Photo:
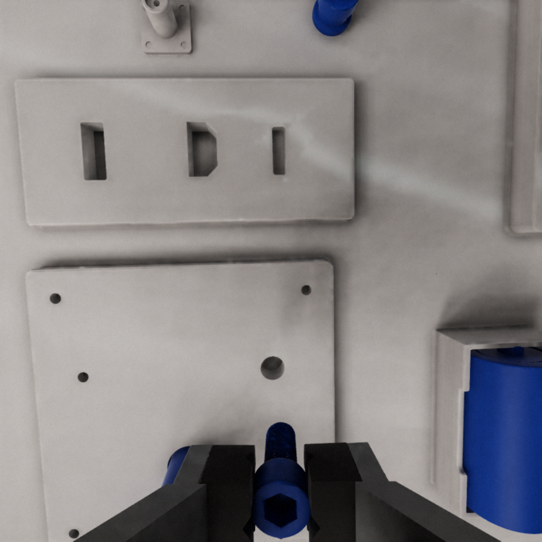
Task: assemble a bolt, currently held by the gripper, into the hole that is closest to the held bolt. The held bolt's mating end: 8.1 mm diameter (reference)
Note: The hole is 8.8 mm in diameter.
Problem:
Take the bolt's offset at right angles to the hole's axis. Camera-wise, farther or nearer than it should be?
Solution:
Farther

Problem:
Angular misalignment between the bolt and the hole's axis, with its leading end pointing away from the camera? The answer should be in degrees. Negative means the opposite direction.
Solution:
1.0

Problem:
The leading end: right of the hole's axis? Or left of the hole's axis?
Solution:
Left

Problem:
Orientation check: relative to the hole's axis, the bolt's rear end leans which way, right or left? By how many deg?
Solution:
Left, 4.9 deg

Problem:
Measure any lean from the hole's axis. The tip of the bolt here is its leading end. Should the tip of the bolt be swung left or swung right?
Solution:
It should be swung left.
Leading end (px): [280, 434]
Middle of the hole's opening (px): [272, 368]
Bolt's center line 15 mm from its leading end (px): [280, 468]
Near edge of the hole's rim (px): [270, 356]
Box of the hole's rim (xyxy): [261, 356, 284, 379]
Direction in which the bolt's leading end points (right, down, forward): [0.03, -0.09, 1.00]
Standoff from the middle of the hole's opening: 34.9 mm
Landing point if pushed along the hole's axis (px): [272, 384]
